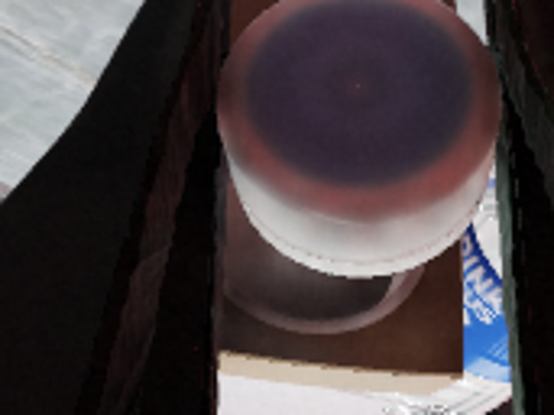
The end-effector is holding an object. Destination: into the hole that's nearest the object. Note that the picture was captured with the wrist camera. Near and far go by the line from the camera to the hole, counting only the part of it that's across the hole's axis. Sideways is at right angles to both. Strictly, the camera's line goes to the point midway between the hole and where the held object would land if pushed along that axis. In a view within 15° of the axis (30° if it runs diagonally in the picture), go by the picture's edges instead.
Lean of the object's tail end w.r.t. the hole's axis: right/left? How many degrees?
left, 13 degrees
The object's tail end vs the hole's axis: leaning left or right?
left
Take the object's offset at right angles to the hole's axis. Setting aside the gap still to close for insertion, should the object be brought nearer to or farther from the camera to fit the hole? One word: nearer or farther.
farther
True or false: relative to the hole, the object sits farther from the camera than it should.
False
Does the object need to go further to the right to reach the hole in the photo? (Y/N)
N
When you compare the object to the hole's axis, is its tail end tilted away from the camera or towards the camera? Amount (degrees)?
towards, 8 degrees
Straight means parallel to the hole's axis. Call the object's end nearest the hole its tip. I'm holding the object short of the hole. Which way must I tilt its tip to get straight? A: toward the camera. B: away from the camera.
A
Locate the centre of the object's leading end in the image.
(361, 161)
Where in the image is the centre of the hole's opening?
(312, 221)
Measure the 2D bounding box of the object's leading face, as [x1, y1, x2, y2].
[234, 57, 488, 276]
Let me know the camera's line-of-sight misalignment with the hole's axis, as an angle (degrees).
24 degrees
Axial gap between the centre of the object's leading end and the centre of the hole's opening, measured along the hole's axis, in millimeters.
27.4 mm
